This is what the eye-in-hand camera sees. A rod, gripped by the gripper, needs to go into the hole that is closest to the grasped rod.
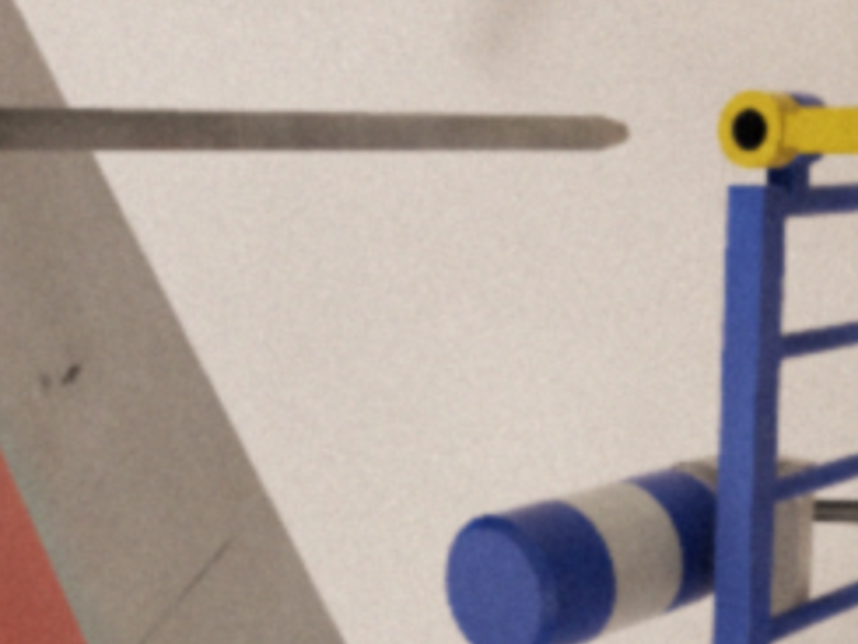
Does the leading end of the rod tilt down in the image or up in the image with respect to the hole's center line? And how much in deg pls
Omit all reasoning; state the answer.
1 deg down
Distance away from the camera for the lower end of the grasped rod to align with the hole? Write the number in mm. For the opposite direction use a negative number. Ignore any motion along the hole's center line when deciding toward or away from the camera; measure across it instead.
-8.9
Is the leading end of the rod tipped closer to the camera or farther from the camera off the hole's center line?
closer
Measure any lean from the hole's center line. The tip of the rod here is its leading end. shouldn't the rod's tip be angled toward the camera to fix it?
no
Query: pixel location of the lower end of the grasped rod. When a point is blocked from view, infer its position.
[623, 133]
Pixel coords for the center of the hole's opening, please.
[748, 129]
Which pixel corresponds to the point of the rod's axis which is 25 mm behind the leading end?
[500, 132]
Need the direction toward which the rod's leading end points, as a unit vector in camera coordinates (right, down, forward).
[0.86, -0.06, 0.51]
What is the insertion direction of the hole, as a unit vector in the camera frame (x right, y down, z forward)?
[0.71, -0.09, 0.70]
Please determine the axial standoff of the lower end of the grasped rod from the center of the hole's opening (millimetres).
24.7
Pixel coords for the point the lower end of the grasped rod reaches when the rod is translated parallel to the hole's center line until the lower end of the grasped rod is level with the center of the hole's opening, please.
[707, 132]
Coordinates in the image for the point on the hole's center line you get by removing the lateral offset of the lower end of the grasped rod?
[664, 130]
